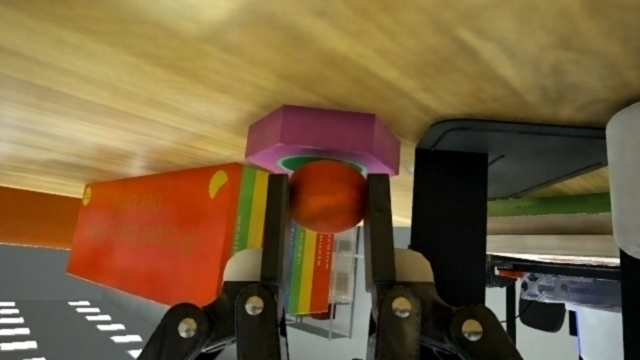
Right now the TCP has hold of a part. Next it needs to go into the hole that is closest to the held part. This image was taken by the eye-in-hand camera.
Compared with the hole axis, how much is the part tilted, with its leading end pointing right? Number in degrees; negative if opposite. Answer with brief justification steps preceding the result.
Leading end at (327,185)
10 mm back along its center line: (326,206)
If it were straight, that would be at (325,211)
The difference has a component of 0.8 px right
At about 2.71 px/mm, that's 0.8 / 2.71 = 0.3 mm
Its rear end leans asin(0.3 / 10) = 2° that way, so its leading end points left
Answer: -2
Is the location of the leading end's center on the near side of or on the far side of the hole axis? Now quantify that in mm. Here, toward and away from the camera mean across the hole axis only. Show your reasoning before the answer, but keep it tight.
Leading end at (327,185), hole at (322,167)
Gap along the axis ≈ 11.1 mm
Pushed straight in, it lands at (330,157)
Its miss has a component of 11.5 px to the near side
Scale that way ≈ 0.59 px/mm
Offset = 11.5 / 0.59 = 19.5 mm
Answer: Near side, 19.5 mm
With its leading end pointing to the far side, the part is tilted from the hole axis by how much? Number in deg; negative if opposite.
28
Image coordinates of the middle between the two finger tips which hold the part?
(327,183)
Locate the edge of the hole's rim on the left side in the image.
(281,164)
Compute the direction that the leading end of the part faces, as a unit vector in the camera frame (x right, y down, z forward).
[0.05, -0.78, 0.63]
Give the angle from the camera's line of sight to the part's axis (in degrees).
52°
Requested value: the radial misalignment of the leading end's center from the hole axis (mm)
19.7 mm
